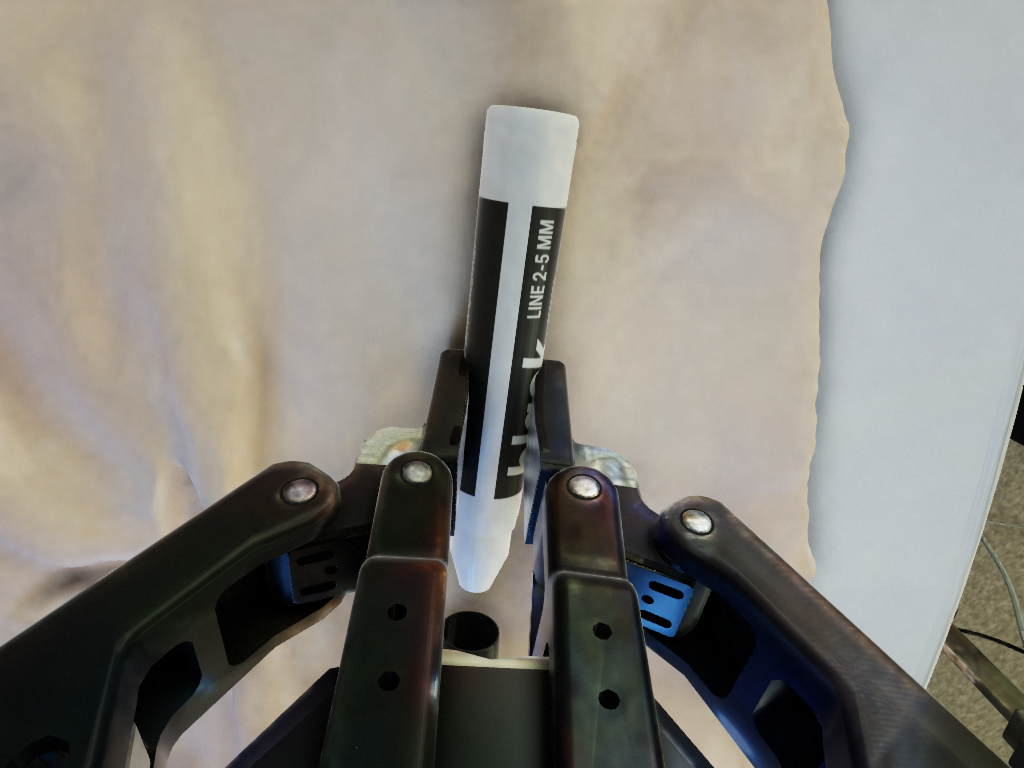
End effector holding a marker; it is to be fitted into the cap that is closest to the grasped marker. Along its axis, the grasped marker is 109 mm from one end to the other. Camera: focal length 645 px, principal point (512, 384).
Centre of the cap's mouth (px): (470, 630)
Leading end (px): (475, 582)
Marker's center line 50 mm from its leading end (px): (498, 395)
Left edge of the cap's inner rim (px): (441, 627)
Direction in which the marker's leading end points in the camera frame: [-0.12, 0.94, 0.33]
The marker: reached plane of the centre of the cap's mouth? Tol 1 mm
No
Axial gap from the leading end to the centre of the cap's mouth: 15.9 mm
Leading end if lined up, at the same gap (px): (476, 578)
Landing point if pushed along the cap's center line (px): (469, 634)
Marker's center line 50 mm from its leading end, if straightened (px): (496, 394)
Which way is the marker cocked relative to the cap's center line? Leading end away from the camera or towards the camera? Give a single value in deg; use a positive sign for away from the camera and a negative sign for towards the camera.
1
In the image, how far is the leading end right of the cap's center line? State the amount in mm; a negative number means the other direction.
-0.2
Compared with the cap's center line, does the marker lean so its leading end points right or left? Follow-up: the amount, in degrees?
0°
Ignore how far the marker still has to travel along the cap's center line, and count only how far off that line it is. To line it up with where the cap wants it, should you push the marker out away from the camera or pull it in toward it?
Push out
